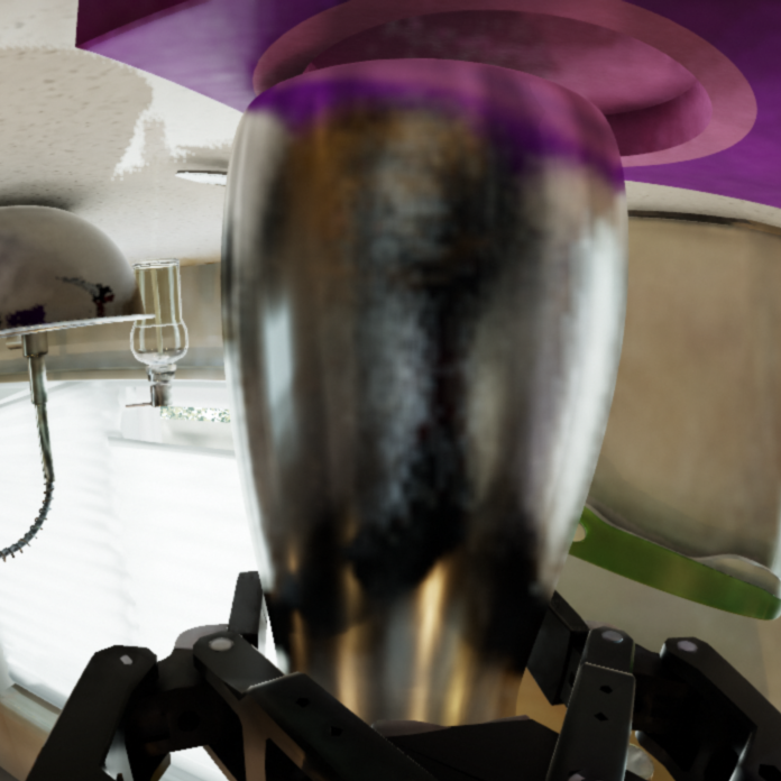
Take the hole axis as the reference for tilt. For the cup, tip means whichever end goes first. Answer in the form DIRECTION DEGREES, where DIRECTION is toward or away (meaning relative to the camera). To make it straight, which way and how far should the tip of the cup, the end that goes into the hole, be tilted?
away 4
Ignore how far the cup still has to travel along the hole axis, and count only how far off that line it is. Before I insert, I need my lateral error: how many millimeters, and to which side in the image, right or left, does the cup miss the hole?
17 mm, left
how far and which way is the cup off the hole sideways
17 mm left
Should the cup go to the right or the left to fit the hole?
It should go to the right.
